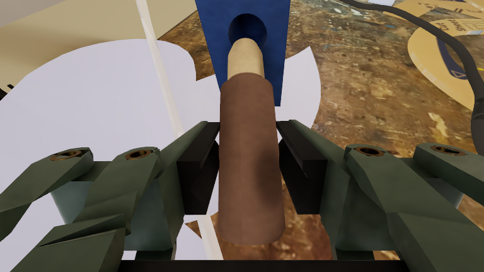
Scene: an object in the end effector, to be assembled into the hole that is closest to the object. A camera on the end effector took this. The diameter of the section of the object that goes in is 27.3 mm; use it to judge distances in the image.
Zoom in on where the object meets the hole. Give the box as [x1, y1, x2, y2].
[100, 0, 320, 220]
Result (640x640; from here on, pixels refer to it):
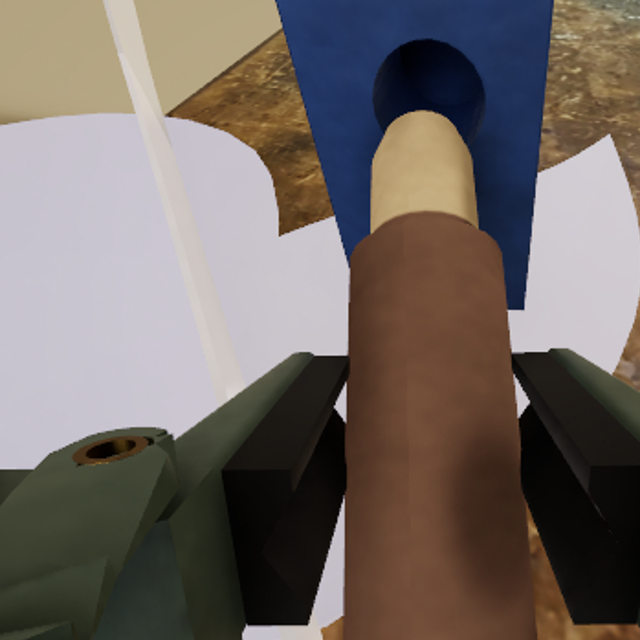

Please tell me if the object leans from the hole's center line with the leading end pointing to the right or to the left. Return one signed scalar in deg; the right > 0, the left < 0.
-18

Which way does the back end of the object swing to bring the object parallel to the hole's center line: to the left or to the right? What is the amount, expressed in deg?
Left, 18°

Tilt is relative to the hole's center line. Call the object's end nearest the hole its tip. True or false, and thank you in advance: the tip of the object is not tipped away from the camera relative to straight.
True

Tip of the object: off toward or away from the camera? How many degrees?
Toward, 14°

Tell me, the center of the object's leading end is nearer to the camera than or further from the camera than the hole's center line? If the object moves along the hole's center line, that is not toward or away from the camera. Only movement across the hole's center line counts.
Further

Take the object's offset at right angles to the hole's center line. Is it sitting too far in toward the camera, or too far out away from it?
Too far out away from it
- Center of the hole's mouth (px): (428, 106)
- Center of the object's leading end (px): (420, 138)
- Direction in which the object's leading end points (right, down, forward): [-0.03, -0.96, 0.27]
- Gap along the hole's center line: 8.5 mm
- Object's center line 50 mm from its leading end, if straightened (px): (370, 274)
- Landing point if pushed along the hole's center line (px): (427, 120)
